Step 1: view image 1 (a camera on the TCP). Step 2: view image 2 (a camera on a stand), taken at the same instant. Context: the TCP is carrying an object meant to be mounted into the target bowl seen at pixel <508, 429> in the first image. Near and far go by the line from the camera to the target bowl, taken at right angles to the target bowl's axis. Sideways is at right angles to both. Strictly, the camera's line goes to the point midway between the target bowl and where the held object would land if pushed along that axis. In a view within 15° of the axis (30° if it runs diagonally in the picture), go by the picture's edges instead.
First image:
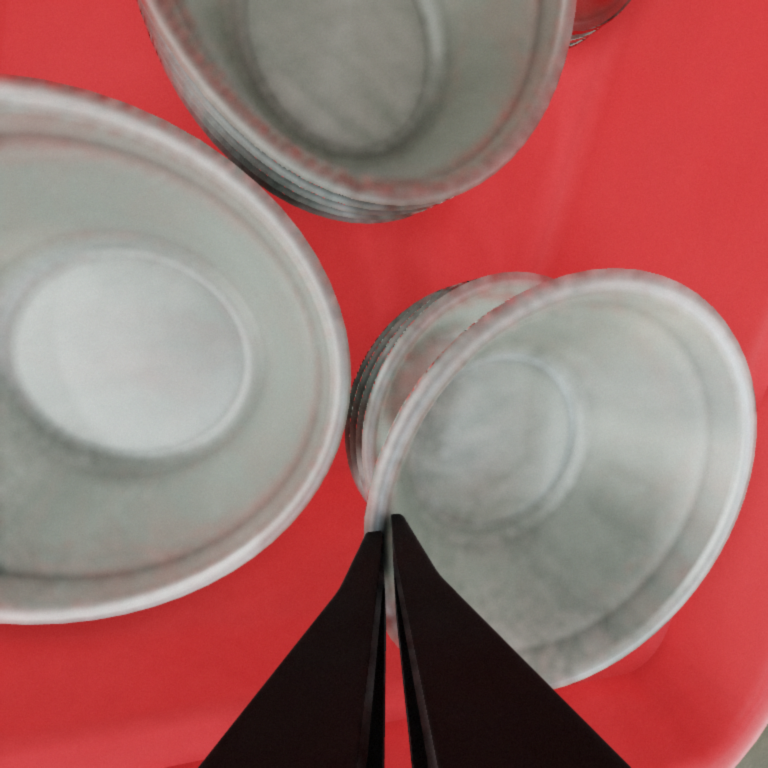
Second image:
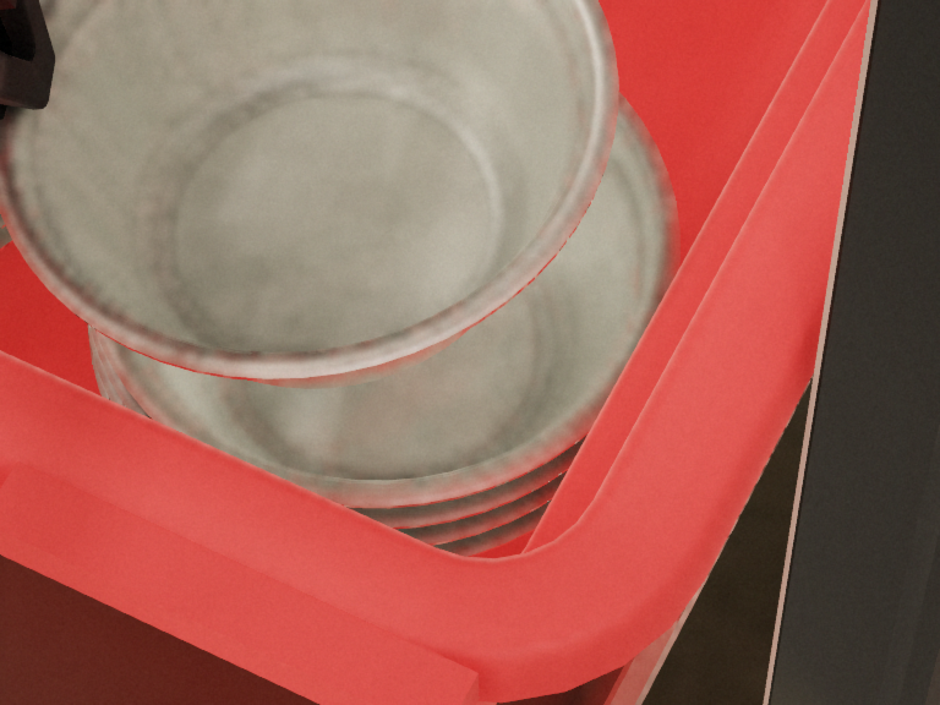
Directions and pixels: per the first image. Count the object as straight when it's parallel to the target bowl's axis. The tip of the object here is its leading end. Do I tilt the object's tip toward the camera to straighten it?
Yes.

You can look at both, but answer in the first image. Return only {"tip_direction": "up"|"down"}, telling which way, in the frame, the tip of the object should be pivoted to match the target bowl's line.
{"tip_direction": "down"}

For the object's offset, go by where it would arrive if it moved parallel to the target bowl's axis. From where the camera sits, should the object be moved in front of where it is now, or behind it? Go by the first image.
behind

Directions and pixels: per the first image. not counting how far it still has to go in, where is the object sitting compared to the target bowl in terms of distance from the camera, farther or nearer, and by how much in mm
nearer, 8 mm

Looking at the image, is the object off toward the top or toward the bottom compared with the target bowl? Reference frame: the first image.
It's off toward the bottom of the image.

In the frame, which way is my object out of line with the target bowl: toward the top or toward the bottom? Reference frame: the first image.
bottom

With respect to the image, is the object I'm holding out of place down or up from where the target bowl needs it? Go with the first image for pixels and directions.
down
